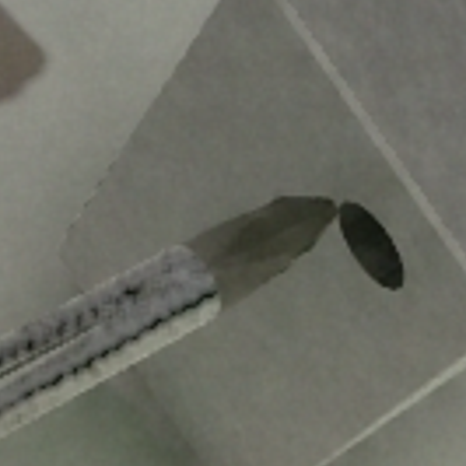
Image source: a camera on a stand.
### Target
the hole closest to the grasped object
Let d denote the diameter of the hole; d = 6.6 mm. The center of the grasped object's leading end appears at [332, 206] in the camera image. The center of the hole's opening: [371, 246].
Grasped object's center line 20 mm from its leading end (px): [51, 359]
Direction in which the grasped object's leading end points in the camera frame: [0.62, -0.39, 0.68]
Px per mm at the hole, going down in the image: 15.8
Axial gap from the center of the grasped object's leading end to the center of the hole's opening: 3.3 mm
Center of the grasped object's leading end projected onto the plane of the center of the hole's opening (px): [376, 179]
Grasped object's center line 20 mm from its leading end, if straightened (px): [45, 384]

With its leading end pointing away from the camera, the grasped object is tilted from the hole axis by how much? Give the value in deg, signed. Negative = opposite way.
+8.5

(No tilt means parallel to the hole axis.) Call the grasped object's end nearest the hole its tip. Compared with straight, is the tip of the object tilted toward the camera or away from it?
The tip is tilted 8.5° away from the camera.

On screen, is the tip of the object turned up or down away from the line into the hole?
down

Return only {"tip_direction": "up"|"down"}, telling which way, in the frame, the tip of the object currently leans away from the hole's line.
{"tip_direction": "down"}

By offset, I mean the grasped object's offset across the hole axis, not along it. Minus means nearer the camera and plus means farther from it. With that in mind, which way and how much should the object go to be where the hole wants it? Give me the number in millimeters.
+6.1 mm

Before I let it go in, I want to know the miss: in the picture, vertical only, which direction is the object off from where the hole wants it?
Up

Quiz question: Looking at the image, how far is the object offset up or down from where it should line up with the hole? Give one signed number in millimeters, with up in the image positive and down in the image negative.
+3.3 mm
